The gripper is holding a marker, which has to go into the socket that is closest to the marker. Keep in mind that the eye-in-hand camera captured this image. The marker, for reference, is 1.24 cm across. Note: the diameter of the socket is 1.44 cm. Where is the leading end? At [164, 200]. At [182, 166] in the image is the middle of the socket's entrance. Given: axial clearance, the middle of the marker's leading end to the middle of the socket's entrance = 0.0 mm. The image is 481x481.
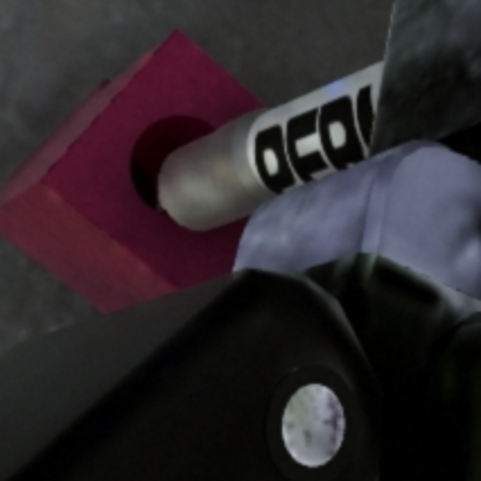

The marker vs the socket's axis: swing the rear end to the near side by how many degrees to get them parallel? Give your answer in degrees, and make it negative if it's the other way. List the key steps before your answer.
Leading end at [164, 200]
30 mm back along its center line: [305, 144]
If it were straight, that would be at [246, 166]
The difference has a component of 67.6 px to the far side
At about 8.0 px/mm, that's 67.6 / 8.0 = 8.4 mm
Its rear end leans asin(8.4 / 30) = 16° that way, so its leading end points to the near side
Answer: +16
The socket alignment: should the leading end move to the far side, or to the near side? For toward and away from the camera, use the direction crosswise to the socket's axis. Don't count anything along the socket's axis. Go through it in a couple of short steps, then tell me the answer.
Leading end at [164, 200], socket at [182, 166]
Gap along the axis ≈ 0.0 mm
Pushed straight in, it lands at [164, 200]
Its miss has a component of 30.0 px to the near side
Scale that way ≈ 7.2 px/mm
Offset = 30.0 / 7.2 = 4.2 mm
Answer: Far side
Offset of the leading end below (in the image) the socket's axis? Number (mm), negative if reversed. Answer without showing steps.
+3.3
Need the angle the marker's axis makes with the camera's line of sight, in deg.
35°
